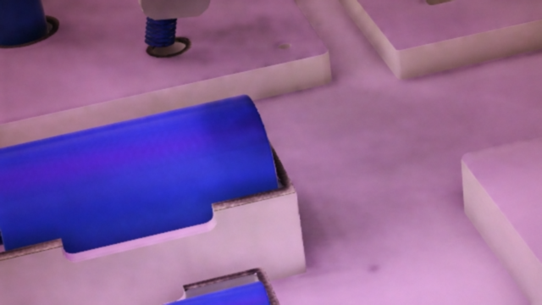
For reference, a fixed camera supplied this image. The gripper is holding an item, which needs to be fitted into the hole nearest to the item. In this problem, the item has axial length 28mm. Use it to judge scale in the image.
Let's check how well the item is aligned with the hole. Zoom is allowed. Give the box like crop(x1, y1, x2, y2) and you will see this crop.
crop(90, 0, 190, 100)
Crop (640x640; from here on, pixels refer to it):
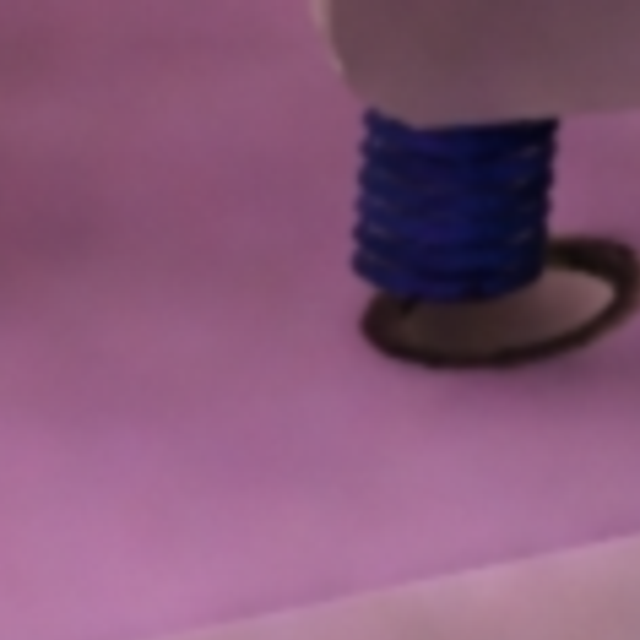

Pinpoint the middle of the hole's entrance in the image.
x=507, y=301

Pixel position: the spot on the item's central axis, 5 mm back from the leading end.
x=457, y=158

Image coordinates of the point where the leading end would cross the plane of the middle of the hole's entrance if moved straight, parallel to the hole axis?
x=461, y=344

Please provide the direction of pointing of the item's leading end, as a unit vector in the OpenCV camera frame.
[-0.11, 0.89, 0.45]

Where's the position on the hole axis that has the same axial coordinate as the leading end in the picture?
x=494, y=225

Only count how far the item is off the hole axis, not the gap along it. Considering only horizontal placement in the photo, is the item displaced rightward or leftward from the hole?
It's displaced leftward.

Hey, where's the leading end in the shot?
x=447, y=268

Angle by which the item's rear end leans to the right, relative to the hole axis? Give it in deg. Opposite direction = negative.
14

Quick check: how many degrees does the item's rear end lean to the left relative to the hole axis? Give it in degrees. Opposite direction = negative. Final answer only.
-14

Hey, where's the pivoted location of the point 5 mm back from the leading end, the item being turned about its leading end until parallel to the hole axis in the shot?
x=429, y=160

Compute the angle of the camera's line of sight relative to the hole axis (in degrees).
65°

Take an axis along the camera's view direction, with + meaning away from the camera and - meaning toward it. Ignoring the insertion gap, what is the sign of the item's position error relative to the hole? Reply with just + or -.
-

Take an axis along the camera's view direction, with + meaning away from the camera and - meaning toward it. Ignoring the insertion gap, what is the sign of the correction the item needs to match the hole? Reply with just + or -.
+
